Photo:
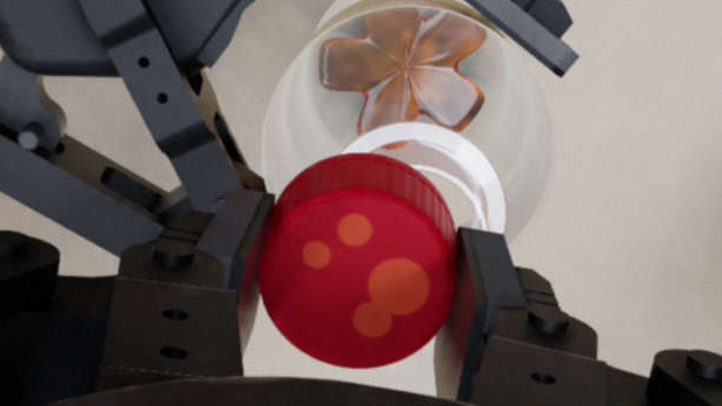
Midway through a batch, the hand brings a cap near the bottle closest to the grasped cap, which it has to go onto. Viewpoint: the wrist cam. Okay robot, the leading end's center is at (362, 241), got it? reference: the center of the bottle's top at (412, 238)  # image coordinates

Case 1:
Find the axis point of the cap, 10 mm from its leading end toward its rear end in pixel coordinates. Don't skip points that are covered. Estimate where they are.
(357, 267)

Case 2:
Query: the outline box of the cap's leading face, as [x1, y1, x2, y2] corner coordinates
[268, 151, 456, 327]

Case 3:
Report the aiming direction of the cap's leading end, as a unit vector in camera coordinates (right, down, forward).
[0.05, -0.32, 0.95]

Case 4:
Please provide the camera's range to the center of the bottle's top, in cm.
20.1 cm

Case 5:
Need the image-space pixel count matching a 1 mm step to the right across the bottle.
6.3

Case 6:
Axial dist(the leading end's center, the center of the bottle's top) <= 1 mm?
No

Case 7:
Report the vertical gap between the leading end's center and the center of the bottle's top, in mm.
5

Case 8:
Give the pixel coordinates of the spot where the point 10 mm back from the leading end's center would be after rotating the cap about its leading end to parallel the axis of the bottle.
(358, 259)

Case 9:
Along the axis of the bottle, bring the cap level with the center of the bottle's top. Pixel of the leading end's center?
(363, 232)

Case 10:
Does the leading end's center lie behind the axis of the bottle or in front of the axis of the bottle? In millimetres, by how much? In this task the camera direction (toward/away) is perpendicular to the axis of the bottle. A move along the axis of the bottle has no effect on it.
0 mm

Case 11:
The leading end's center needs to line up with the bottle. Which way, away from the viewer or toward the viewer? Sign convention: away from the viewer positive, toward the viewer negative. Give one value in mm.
0

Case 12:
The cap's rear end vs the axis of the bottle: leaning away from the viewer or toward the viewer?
Away

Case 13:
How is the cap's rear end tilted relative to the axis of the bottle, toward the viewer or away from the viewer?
Away

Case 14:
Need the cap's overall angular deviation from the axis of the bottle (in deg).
7

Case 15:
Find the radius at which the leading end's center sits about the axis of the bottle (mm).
8
